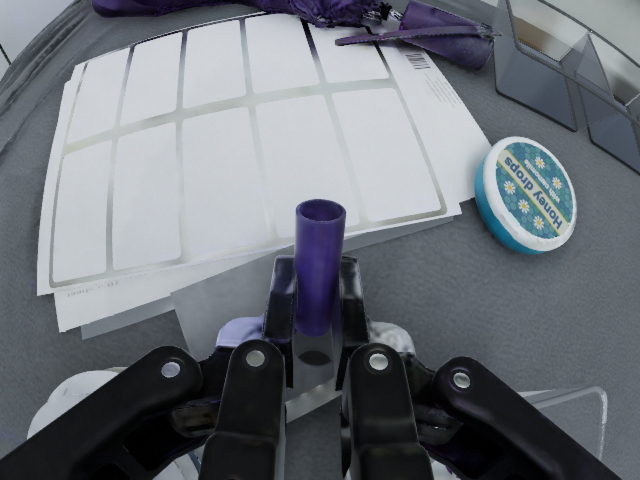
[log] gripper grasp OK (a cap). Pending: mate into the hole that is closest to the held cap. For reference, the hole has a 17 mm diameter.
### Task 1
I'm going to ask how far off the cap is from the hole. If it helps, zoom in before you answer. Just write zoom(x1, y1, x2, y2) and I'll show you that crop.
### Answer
zoom(200, 220, 430, 450)
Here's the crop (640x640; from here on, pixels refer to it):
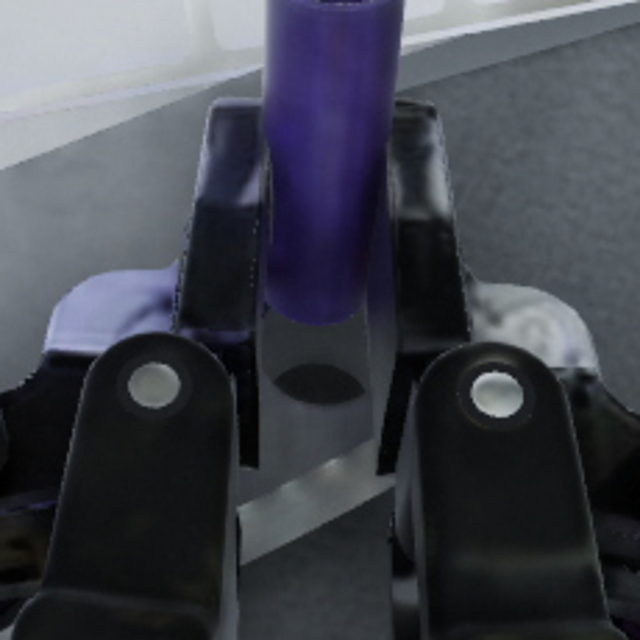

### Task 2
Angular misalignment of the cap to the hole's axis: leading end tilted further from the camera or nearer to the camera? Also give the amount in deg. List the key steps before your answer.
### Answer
Leading end at (315, 283)
30 mm back along its center line: (328, 96)
If it were straight, that would be at (326, 146)
The difference has a component of 55.9 px further from the camera
At about 7.53 px/mm, that's 55.9 / 7.53 = 7.4 mm
Its back end leans asin(7.4 / 30) = 14° that way, so its leading end points nearer to the camera
Answer: 14 degrees nearer

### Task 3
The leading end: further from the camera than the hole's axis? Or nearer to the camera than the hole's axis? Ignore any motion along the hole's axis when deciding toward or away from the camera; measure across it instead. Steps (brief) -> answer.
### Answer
Leading end at (315, 283), hole at (323, 343)
Gap along the axis ≈ 3.1 mm
Pushed straight in, it lands at (314, 294)
Its miss has a component of 47.7 px further from the camera
Scale that way ≈ 6.88 px/mm
Offset = 47.7 / 6.88 = 6.9 mm
Answer: Further
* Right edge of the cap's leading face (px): (372, 288)
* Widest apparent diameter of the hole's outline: 134 px
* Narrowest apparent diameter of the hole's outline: 120 px
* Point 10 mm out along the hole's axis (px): (327, 309)
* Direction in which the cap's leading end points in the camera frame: [-0.06, 0.83, 0.55]
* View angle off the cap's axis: 42 degrees
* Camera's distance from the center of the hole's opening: 11.8 cm
